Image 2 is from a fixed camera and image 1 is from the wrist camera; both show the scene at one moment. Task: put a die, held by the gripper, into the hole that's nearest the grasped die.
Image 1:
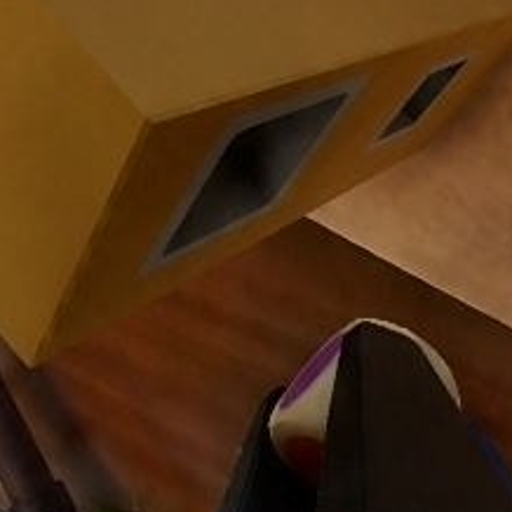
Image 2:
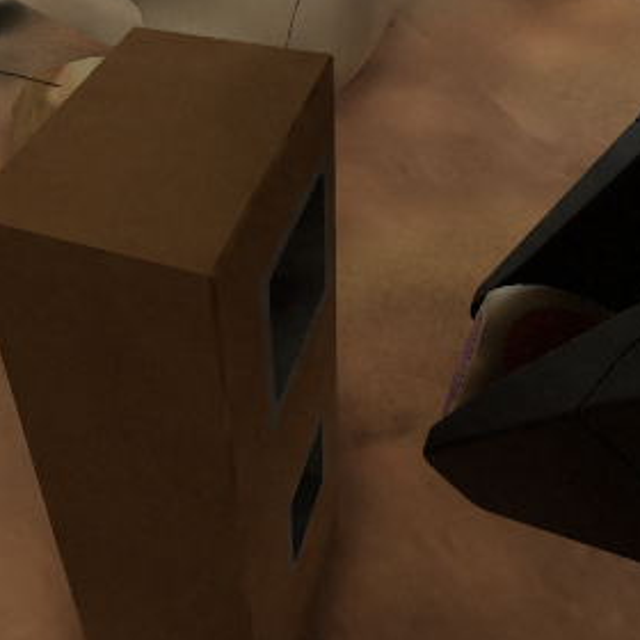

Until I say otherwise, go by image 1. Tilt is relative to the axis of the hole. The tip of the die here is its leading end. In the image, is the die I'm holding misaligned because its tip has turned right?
No
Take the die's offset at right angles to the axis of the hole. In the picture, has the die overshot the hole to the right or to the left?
It has overshot to the left.
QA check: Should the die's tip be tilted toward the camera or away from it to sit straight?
The tip should be tilted 10.3° away from the camera.
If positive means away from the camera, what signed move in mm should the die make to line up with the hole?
-4.2 mm
